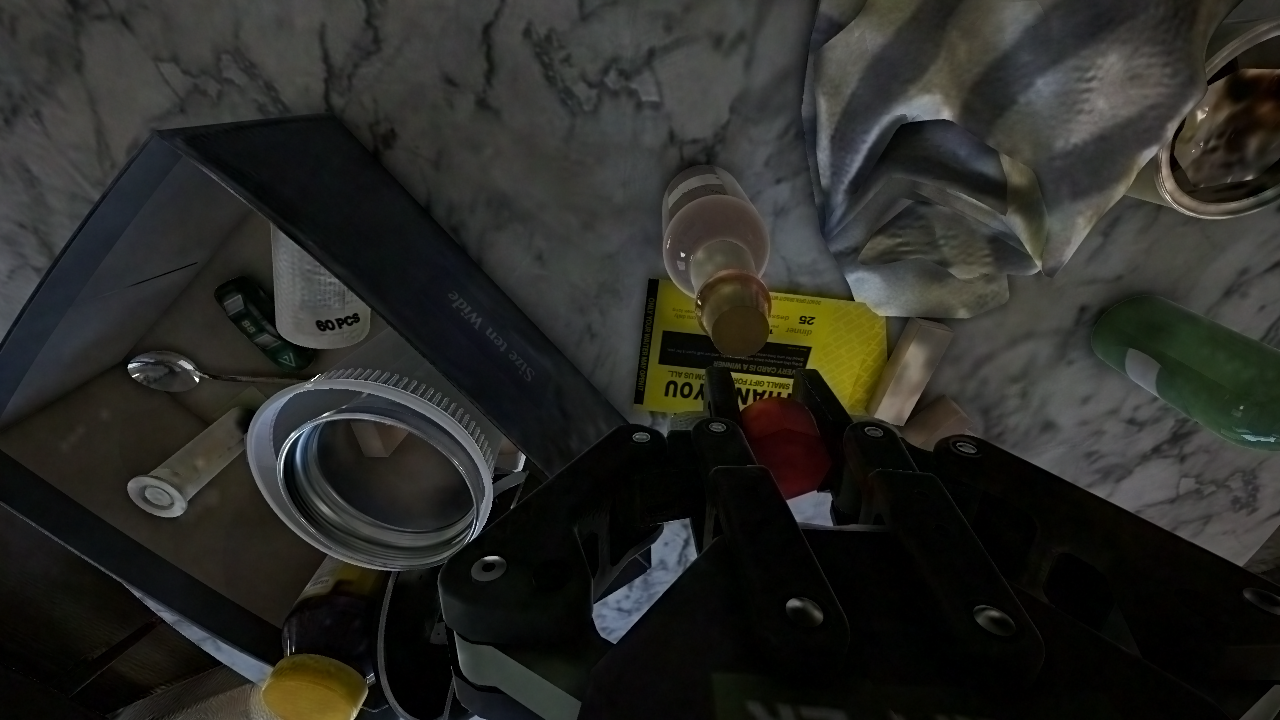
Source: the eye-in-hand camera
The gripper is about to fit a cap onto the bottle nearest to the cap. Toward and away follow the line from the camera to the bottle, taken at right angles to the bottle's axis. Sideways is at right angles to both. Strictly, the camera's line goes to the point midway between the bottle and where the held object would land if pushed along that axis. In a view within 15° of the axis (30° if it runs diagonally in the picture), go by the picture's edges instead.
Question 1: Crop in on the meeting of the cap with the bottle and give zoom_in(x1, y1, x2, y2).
zoom_in(650, 230, 920, 500)
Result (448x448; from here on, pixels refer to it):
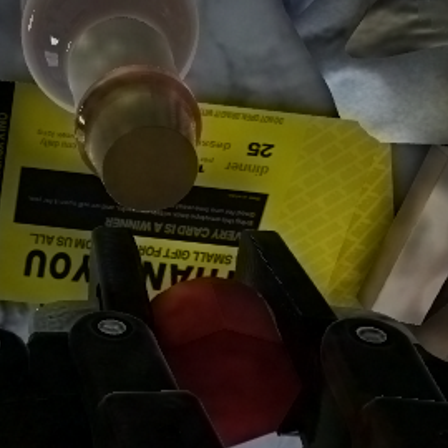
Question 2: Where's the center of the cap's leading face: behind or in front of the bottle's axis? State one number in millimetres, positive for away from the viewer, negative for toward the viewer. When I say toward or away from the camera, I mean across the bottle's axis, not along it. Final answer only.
18.0
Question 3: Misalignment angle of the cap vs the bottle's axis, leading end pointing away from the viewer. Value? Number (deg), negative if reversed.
0
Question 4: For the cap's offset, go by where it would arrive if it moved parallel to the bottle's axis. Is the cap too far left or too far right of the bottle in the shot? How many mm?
Right, 0.7 mm
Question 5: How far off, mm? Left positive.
-0.7 mm
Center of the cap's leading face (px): (204, 335)
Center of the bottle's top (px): (150, 170)
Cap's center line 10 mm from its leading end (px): (216, 373)
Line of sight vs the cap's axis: 38°
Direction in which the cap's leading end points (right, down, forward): [0.04, -0.48, 0.88]
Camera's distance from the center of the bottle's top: 16.7 cm
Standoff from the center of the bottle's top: 29.1 mm
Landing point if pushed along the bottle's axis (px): (177, 246)
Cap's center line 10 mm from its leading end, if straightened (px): (216, 373)
